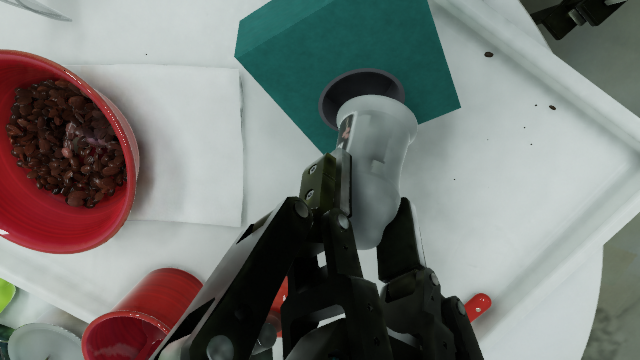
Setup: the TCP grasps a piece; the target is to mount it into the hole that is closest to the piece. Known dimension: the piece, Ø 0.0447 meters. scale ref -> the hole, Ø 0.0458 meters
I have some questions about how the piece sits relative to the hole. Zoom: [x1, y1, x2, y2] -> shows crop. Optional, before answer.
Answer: [270, 10, 520, 260]
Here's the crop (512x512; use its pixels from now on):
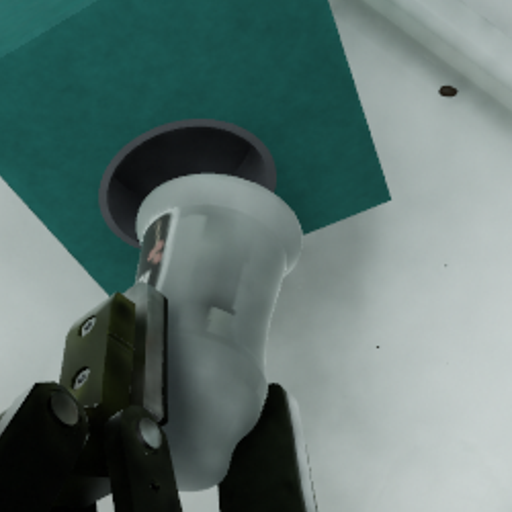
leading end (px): (218, 233)
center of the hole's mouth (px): (187, 193)
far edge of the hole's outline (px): (198, 247)
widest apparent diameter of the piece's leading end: 167 px
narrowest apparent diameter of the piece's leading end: 109 px
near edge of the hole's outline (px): (173, 129)
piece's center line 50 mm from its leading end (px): (180, 392)
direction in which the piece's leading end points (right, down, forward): [0.26, -0.83, 0.49]
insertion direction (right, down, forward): [-0.05, -0.81, 0.59]
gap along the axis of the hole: 17 mm
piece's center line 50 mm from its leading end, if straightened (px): (250, 388)
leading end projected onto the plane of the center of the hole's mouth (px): (209, 191)
